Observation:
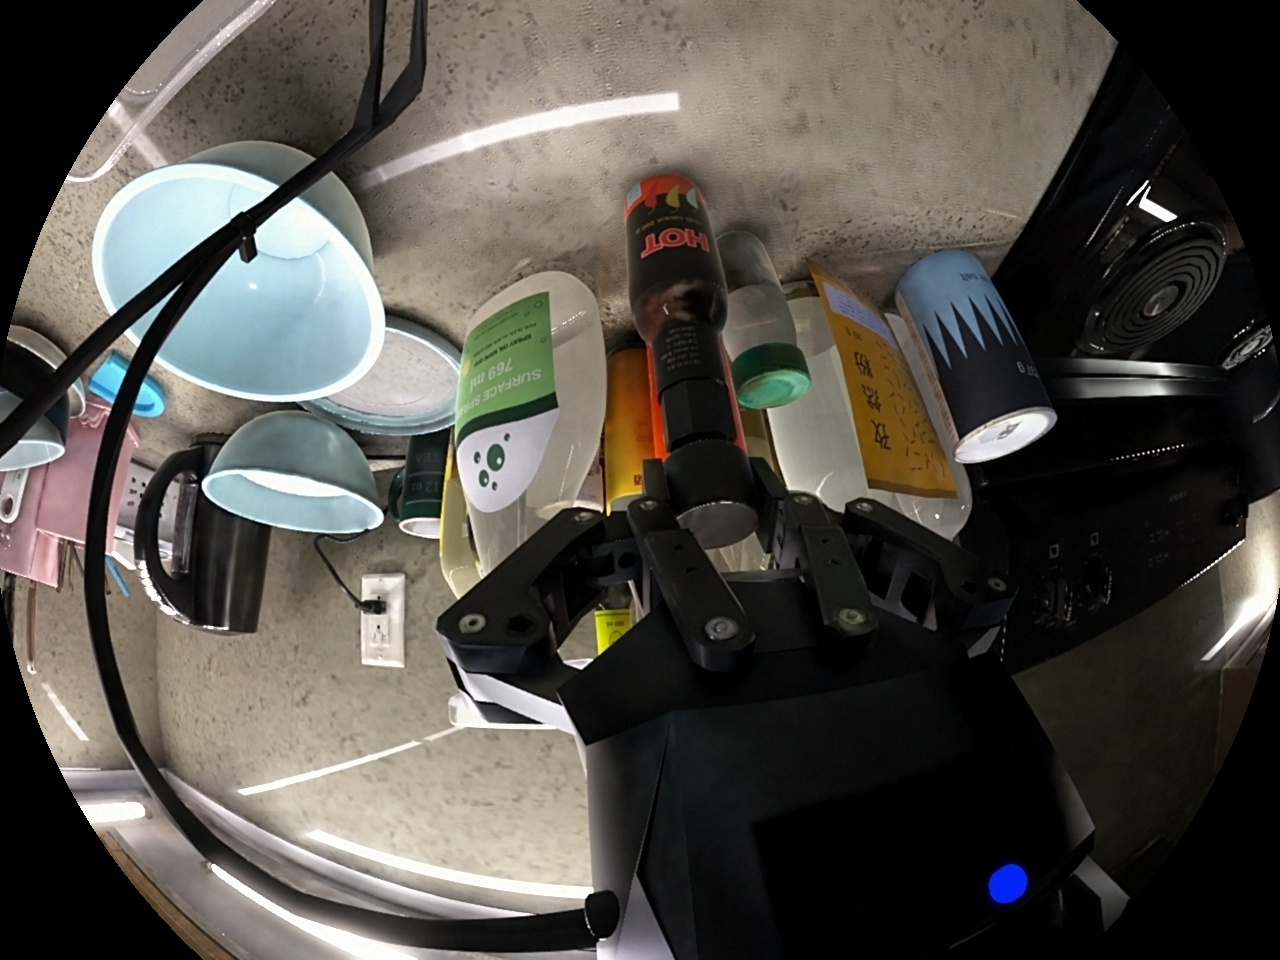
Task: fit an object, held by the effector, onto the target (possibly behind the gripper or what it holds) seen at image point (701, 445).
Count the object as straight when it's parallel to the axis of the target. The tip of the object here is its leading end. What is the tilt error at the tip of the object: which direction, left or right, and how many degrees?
Left, 2°
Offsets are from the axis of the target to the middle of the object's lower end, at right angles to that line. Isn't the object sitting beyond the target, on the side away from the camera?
No
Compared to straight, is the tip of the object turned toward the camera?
No
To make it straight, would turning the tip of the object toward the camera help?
Yes
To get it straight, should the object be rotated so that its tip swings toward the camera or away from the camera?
Toward the camera
